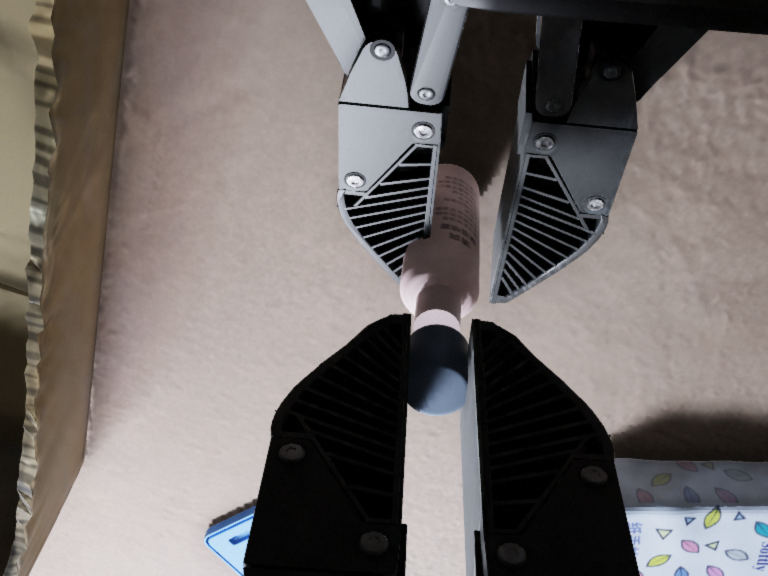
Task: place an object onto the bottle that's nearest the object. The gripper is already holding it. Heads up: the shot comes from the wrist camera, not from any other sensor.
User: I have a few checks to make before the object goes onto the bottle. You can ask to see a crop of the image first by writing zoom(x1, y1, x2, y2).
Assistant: zoom(340, 270, 510, 440)
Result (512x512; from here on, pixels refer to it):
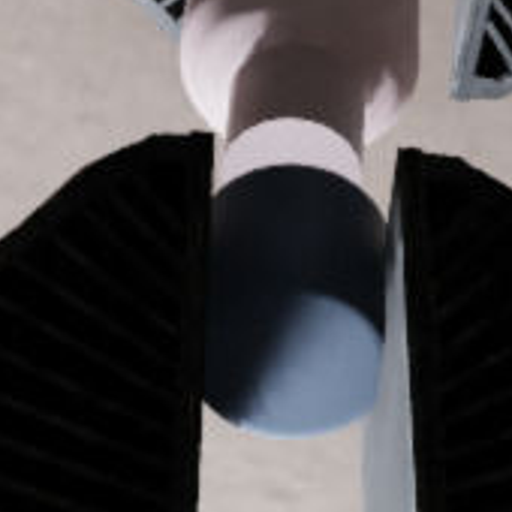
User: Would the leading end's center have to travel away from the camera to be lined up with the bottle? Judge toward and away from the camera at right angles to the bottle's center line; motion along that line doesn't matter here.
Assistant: yes
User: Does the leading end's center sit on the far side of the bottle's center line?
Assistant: no
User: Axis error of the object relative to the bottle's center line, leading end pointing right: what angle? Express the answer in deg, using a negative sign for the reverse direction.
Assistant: -2
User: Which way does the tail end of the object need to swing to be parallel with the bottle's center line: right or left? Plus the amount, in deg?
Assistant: 2° left
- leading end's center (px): [290, 239]
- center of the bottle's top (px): [291, 176]
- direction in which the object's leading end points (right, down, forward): [0.05, -0.54, 0.84]
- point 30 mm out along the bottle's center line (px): [275, 420]
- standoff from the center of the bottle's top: 14 mm
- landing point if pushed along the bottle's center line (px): [297, 138]
